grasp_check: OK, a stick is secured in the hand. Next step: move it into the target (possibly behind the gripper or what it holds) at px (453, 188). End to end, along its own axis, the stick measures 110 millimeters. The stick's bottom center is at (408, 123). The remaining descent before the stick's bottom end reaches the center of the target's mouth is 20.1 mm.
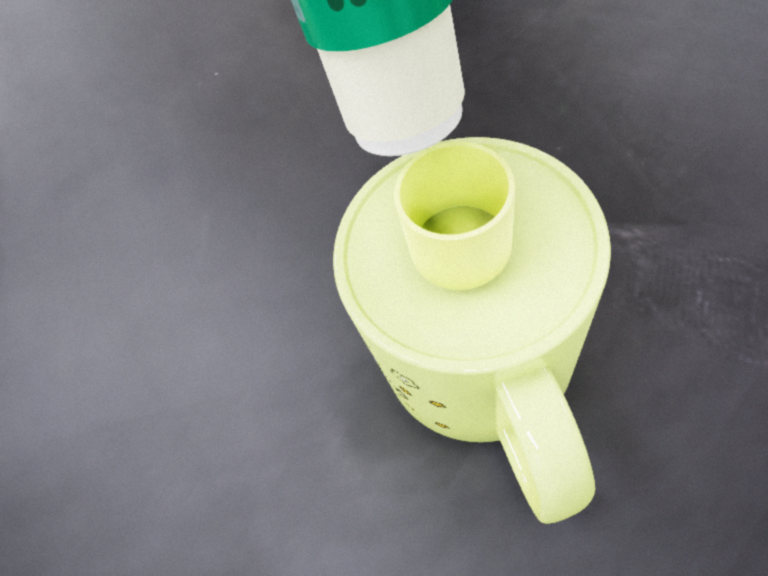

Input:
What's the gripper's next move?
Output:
Tilt the stick's back end 4° right and 14° towards the camera, pivoting on its bottom. Shift the stick 8.0 mm right and 4.8 mm towards the camera. Then slide it straight in.
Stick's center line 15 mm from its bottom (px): (391, 60)
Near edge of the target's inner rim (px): (461, 234)
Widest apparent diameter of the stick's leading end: 110 px
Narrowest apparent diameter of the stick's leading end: 58 px
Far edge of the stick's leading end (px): (406, 96)
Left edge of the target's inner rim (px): (399, 198)
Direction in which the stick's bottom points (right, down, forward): [0.27, 0.64, 0.72]
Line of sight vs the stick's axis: 59°
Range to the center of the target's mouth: 13.6 cm
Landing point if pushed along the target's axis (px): (419, 179)
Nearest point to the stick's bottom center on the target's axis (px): (446, 132)
